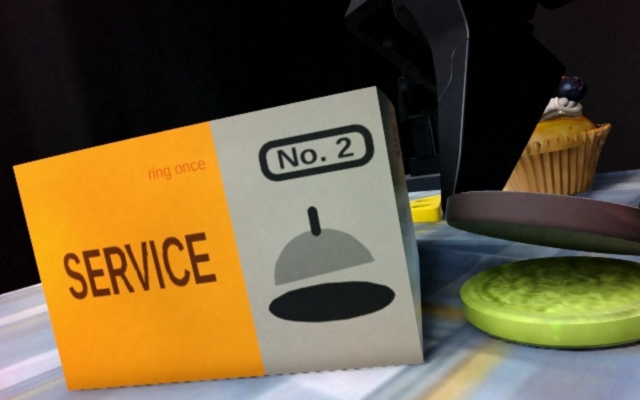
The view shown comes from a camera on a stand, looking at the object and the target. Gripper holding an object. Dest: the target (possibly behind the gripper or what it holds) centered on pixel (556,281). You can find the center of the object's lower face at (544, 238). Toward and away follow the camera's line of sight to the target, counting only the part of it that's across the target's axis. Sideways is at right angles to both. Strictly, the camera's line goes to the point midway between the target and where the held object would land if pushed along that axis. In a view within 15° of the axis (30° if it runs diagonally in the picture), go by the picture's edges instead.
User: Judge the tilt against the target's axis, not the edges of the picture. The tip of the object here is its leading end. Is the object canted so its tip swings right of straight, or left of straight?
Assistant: Left

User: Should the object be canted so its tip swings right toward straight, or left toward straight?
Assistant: Right

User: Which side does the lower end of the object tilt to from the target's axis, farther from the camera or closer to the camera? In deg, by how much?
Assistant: 19° closer

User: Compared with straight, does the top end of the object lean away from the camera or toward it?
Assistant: away

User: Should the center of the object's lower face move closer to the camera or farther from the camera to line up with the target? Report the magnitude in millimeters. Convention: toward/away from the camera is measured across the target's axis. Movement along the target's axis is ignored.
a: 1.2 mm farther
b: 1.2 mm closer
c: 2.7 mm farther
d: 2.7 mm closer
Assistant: c

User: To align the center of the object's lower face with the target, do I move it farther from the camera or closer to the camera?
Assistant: Farther

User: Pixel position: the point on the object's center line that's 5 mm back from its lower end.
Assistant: (547, 216)

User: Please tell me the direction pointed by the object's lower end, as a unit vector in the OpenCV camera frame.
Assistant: [-0.18, 0.98, -0.10]

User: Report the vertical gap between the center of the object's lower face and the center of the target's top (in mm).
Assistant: 11.1

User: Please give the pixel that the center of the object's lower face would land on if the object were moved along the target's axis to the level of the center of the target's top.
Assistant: (551, 285)

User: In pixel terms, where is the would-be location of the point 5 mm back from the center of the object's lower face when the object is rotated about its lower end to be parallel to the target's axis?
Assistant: (541, 216)
